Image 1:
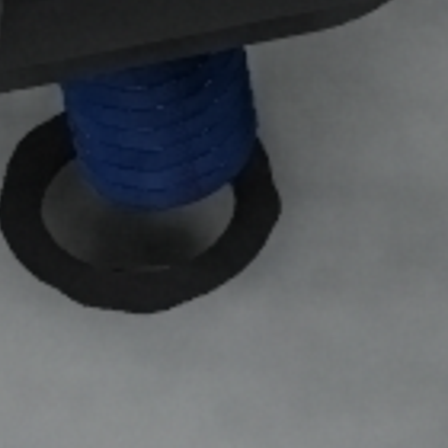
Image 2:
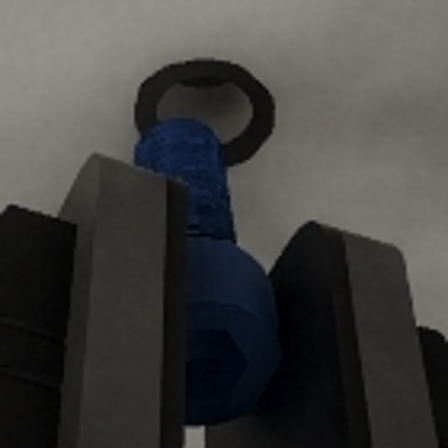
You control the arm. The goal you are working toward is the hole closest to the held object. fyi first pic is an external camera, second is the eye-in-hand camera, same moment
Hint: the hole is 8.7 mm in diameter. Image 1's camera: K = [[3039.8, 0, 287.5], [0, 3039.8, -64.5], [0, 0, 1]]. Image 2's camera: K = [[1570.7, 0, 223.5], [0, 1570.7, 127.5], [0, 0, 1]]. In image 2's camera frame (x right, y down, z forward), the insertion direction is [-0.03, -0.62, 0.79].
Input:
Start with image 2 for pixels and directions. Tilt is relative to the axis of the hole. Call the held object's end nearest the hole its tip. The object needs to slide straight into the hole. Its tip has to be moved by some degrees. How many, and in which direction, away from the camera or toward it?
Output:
5.5 degrees, toward the camera.

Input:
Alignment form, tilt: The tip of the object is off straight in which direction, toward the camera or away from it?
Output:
The tip is off straight by 5.5° away from the camera.

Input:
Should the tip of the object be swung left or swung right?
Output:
It should be swung right.

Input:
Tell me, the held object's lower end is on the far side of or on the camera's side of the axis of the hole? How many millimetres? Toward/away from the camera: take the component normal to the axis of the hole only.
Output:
0.0 mm

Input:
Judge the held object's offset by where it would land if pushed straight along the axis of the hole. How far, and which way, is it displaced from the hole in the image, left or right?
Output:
2.4 mm left

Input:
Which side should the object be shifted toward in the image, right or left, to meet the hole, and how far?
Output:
Right, 2.4 mm
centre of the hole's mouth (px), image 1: (137, 196)
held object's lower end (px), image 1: (168, 141)
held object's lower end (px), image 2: (178, 156)
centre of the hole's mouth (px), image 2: (204, 115)
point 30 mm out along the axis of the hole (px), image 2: (211, 358)
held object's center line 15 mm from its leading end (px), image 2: (188, 260)
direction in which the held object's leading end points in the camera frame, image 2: [-0.08, -0.54, 0.84]
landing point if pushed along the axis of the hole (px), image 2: (177, 115)
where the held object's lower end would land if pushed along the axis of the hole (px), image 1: (171, 228)

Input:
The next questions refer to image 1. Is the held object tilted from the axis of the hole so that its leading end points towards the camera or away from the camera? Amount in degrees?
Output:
0.7 degrees away
